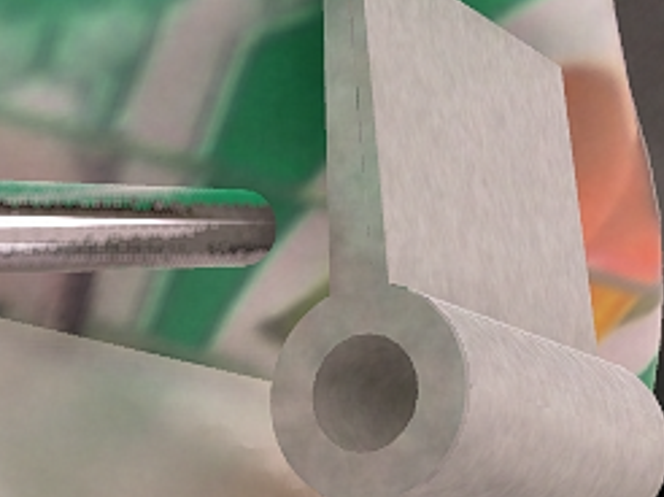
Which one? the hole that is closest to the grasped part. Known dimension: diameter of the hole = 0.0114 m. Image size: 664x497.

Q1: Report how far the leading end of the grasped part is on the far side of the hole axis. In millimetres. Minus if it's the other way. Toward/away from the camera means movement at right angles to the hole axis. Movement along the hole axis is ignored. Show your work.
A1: Leading end at [243, 228], hole at [363, 392]
Gap along the axis ≈ 3.6 mm
Pushed straight in, it lands at [262, 235]
Its miss has a component of 144.8 px farther from the camera
Scale that way ≈ 8.58 px/mm
Offset = 144.8 / 8.58 = 16.9 mm
Answer: +16.9
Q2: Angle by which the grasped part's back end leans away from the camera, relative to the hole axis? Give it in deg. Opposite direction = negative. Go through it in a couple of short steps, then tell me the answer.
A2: If it were straight, the grasped part would be seen about 37° from end-on
It's seen about 29° from end-on
Its back end leans 37 - 29 = 8° closer to the camera, so its leading end points farther from the camera
Answer: -8
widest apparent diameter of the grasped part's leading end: 75 px
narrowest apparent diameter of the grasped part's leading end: 66 px
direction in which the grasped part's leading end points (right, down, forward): [0.58, -0.05, 0.81]
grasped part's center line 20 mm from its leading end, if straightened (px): [119, 182]
